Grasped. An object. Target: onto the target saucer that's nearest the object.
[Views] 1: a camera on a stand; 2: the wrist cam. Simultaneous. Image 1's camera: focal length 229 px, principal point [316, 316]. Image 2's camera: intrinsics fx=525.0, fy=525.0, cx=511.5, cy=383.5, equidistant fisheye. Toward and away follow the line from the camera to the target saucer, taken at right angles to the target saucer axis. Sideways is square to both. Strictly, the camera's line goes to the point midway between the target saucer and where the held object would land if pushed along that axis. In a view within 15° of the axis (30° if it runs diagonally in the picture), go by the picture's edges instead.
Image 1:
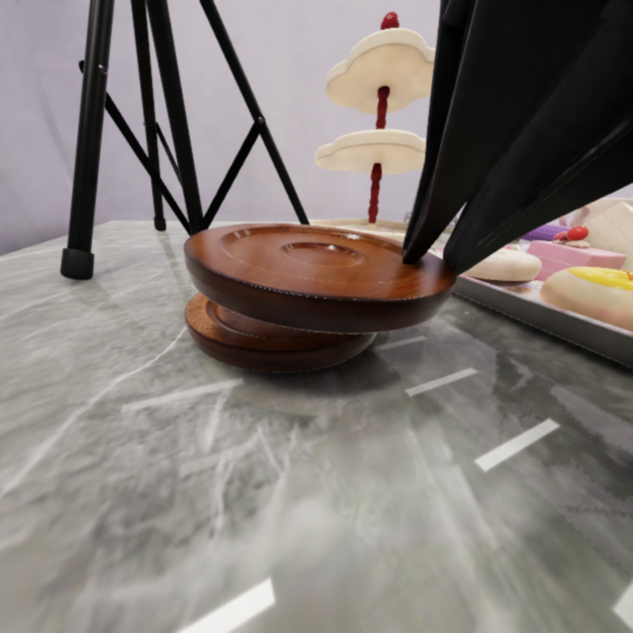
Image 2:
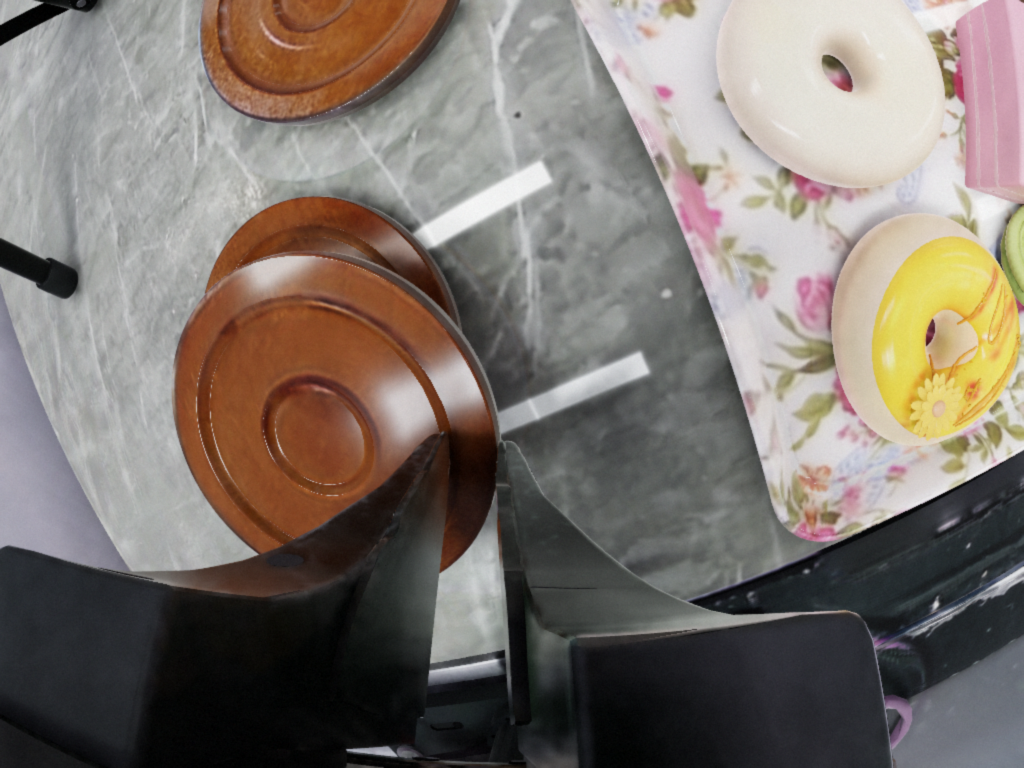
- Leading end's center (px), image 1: [320, 268]
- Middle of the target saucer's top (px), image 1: [287, 297]
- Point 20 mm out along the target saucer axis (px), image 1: [287, 265]
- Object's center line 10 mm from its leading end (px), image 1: [322, 247]
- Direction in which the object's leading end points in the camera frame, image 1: [-0.10, 0.86, 0.50]
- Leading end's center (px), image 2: [326, 430]
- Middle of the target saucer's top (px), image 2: [309, 353]
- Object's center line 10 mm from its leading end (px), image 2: [312, 444]
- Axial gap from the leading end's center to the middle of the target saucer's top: 24.5 mm
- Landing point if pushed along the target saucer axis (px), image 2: [360, 406]
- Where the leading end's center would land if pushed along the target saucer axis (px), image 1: [317, 313]
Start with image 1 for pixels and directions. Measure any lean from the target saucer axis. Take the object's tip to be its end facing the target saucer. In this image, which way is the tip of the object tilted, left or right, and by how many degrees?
Left, 3 degrees
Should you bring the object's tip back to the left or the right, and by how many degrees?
The right, 3°
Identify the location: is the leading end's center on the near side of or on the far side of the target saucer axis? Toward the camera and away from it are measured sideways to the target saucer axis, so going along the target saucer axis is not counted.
Near side
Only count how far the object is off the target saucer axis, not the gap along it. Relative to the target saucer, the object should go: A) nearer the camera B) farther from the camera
B
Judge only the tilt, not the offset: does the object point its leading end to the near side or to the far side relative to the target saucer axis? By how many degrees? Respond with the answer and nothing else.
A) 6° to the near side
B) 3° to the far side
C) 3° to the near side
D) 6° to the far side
B
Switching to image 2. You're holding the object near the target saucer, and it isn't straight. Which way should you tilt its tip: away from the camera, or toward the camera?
toward
